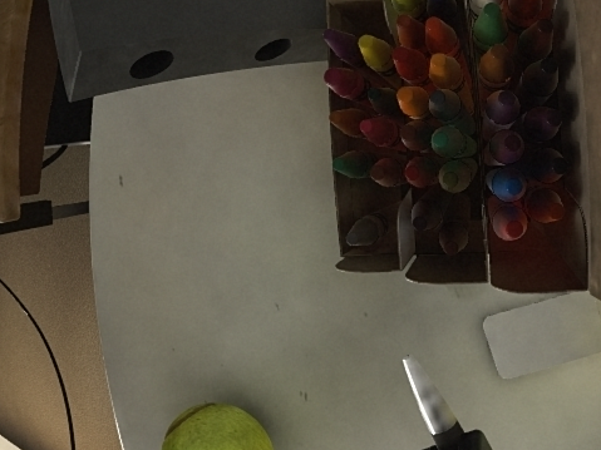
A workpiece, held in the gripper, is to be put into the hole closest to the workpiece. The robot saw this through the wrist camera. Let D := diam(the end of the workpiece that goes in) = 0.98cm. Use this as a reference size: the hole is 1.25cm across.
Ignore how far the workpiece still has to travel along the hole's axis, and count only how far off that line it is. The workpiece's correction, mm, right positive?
3 mm
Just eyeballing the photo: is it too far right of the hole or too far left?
It's too far left.
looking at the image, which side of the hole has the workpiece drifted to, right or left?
left
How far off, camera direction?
10 mm too close to the camera.
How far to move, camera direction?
10 mm away from the camera.
